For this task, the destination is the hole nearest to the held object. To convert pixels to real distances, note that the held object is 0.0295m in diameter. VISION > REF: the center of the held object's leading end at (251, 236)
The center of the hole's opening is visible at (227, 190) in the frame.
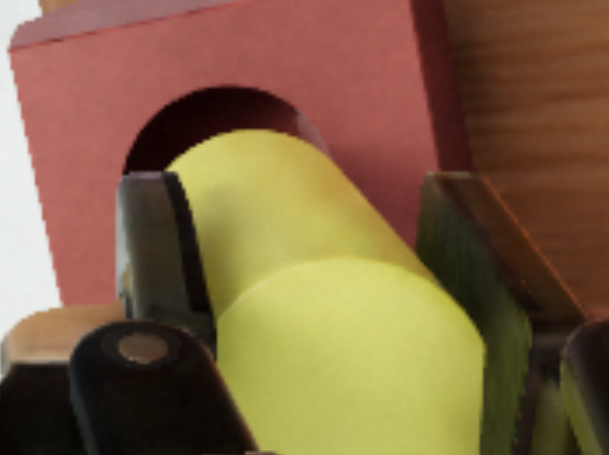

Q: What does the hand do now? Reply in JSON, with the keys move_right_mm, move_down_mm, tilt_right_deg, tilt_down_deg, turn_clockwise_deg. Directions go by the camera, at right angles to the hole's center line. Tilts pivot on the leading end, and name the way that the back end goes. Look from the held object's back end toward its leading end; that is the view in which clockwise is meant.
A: {"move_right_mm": -1.5, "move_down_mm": -2.7, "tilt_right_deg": -2, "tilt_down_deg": -3, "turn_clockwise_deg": 0}
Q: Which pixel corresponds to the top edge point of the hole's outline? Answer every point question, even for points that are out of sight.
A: (230, 85)
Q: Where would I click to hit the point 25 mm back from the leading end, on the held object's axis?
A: (281, 294)
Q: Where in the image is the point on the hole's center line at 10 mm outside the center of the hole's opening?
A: (234, 204)
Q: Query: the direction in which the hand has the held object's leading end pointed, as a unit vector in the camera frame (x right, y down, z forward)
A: [0.05, -0.18, 0.98]
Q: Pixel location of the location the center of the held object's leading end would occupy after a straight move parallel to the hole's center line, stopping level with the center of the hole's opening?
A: (237, 208)
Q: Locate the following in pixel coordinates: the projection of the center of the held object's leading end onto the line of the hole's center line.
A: (240, 216)
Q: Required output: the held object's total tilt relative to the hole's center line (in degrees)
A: 3
